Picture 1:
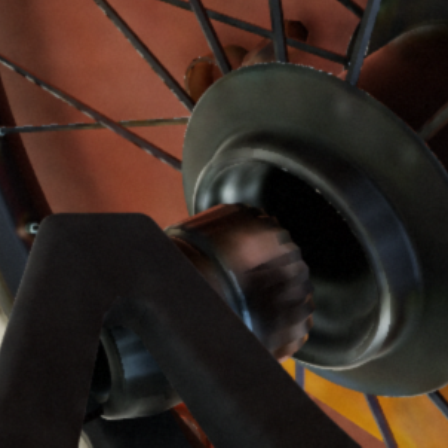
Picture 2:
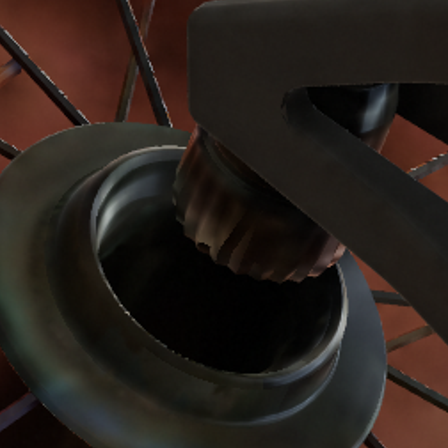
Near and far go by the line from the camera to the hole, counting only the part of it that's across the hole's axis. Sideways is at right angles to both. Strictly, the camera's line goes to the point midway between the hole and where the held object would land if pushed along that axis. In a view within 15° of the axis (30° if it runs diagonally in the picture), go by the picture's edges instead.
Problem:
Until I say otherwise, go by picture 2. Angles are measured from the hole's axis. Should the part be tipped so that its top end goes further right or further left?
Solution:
right

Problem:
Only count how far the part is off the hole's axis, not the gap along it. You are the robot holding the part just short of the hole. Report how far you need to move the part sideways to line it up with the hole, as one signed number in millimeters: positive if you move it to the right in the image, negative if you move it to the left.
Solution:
-1.1 mm

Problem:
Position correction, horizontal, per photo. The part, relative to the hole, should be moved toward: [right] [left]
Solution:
Left

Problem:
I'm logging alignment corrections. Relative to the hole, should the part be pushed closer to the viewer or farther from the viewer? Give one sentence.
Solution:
It should be pushed closer to the viewer.

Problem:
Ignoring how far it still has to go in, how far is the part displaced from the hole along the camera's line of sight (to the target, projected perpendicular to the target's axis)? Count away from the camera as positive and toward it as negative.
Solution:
+3.1 mm

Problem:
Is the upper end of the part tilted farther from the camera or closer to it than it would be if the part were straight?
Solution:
farther

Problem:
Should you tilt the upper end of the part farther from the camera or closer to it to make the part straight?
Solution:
closer

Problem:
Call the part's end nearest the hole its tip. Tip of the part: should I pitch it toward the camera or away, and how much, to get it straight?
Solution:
Away, 4°
